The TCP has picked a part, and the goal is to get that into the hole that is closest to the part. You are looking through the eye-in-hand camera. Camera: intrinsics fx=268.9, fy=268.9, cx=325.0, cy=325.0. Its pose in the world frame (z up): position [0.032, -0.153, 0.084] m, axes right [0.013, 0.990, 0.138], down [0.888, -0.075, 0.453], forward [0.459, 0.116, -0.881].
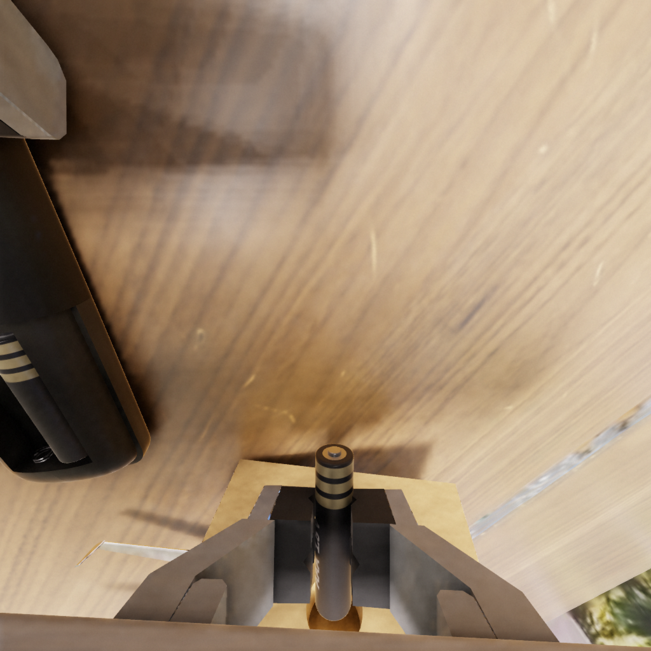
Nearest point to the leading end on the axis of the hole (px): (334, 601)

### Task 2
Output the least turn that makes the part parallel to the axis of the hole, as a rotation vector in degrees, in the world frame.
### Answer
[0, 22, 4]
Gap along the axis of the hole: 4 mm

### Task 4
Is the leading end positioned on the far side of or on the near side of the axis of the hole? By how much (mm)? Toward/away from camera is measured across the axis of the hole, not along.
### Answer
0 mm

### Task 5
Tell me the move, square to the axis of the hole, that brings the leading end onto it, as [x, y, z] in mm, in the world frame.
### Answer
[0.0, 0.3, 0.3]

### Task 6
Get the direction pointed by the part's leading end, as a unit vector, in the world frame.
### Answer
[0.93, -0.07, 0.37]
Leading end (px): (333, 600)
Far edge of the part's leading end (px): (333, 581)
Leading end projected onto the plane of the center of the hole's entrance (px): (333, 606)
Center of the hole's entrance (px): (334, 607)
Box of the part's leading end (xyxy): [315, 581, 351, 622]
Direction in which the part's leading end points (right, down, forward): [0.00, 1.00, 0.10]

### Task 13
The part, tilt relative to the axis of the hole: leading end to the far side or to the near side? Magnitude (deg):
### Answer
Near side, 22°
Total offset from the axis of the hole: 0 mm
